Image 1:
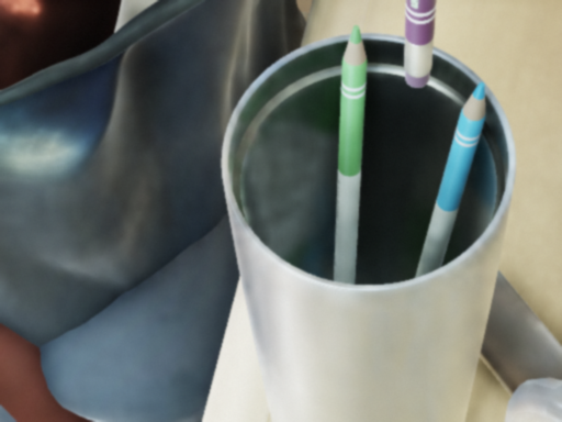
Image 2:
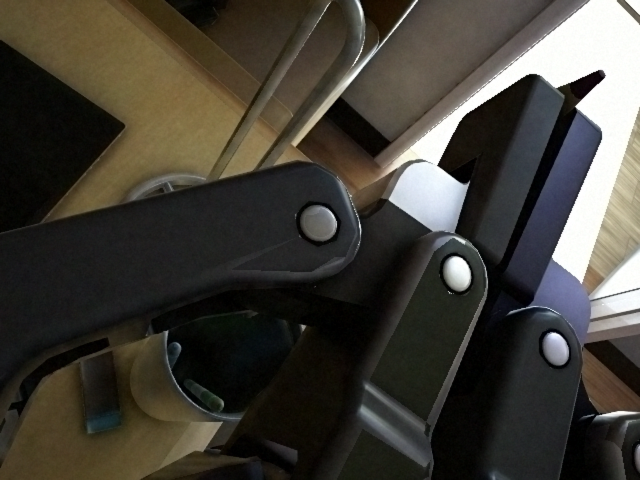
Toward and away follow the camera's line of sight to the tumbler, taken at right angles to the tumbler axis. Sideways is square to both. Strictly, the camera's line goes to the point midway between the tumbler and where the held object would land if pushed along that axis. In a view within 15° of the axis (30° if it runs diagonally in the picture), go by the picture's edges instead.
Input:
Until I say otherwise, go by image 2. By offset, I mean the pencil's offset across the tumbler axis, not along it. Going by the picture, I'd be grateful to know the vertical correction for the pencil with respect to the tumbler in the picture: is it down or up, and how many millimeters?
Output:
Down, 11.5 mm
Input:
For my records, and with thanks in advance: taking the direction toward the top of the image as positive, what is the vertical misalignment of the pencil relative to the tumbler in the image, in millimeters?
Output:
+11.5 mm
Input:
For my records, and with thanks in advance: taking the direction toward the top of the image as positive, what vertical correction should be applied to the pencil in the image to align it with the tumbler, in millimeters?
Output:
-11.5 mm
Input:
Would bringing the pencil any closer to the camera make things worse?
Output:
Yes
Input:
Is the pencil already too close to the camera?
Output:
Yes
